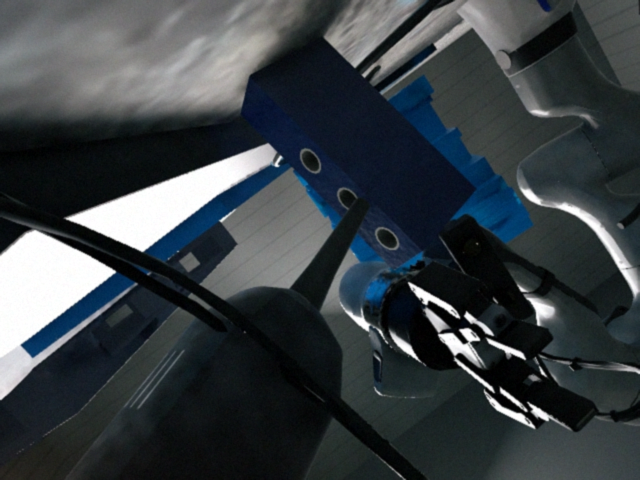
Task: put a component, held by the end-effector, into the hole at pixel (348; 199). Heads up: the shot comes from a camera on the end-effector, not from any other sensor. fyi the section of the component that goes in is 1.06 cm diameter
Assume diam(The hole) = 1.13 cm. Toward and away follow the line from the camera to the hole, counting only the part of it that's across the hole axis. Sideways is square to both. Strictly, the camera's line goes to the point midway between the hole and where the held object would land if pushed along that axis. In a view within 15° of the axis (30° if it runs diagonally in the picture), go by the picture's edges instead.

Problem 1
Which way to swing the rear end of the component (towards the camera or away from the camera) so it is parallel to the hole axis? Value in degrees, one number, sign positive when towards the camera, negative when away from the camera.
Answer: -9
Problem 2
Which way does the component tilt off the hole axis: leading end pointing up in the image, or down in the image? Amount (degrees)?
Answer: 11° up
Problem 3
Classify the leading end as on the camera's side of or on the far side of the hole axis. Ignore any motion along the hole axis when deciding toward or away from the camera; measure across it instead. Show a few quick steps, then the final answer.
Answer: Leading end at [361, 204], hole at [348, 199]
Gap along the axis ≈ 3.6 mm
Pushed straight in, it lands at [366, 200]
Its miss has a component of 13.2 px towards the camera
Scale that way ≈ 1.31 px/mm
Offset = 13.2 / 1.31 = 10.1 mm
Answer: Camera's side
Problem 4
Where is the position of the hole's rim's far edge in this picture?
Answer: [343, 204]
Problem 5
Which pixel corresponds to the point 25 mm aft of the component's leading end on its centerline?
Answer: [339, 241]
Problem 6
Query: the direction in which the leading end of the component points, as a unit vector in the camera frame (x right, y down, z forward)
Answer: [0.43, -0.66, 0.61]
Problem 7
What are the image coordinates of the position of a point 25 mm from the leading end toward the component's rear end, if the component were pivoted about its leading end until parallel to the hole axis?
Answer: [326, 236]
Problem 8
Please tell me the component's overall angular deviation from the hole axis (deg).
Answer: 15
